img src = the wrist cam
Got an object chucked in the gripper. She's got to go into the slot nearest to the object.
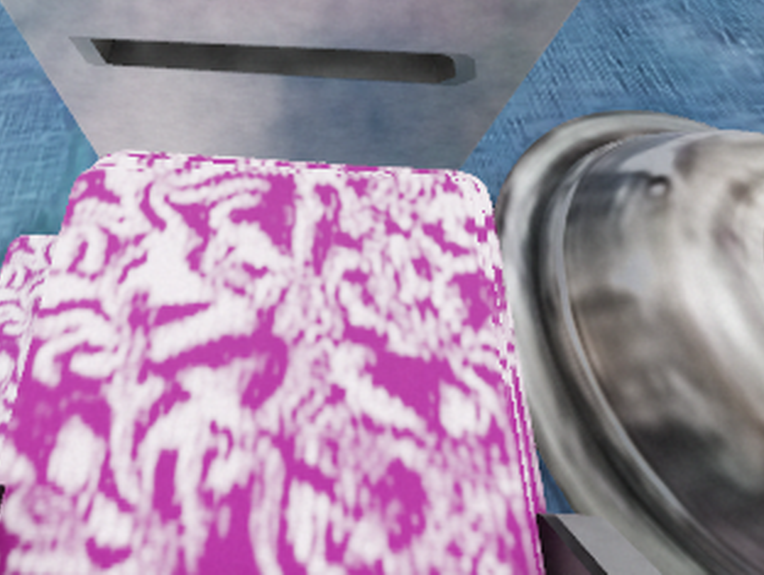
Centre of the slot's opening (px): [275, 60]
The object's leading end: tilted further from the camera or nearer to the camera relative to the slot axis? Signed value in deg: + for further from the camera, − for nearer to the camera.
-2
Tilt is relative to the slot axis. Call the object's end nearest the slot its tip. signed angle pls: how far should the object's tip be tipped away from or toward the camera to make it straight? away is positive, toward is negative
+2°
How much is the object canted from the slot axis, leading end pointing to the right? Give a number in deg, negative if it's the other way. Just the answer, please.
0
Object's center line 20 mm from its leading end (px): [282, 314]
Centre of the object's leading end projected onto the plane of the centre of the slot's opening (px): [294, 61]
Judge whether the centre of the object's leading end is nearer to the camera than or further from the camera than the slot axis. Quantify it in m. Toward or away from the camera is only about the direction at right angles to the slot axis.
0.0001 m nearer
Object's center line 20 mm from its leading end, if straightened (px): [281, 313]
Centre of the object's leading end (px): [289, 163]
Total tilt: 2°
